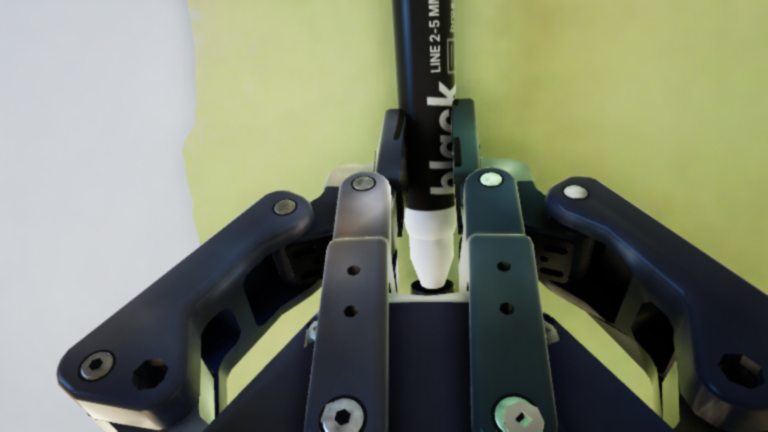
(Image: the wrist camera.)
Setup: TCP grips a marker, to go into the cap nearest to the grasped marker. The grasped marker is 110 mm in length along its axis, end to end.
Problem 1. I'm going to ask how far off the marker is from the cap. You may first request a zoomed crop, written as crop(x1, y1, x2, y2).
crop(330, 130, 530, 330)
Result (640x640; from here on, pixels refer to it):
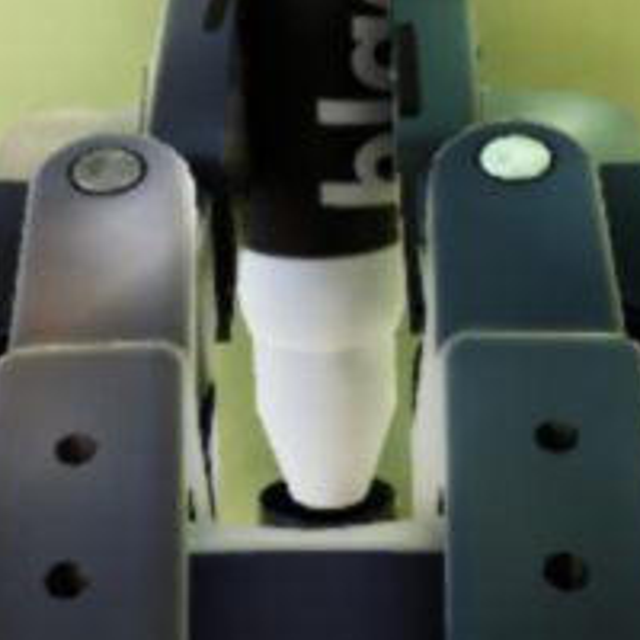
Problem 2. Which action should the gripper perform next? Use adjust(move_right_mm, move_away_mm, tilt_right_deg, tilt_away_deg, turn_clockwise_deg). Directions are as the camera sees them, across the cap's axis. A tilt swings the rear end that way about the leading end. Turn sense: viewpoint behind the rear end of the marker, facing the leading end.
adjust(-0.3, 1.6, -1, 5, 0)
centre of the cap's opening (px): (326, 498)
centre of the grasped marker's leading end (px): (329, 491)
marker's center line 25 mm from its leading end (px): (321, 267)
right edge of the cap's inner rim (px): (395, 495)
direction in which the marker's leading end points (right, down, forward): [0.06, 0.95, 0.30]
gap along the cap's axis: 1.3 mm
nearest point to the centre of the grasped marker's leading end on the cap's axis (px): (326, 486)
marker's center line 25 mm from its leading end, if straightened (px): (317, 262)
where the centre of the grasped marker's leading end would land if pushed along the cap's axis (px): (329, 503)
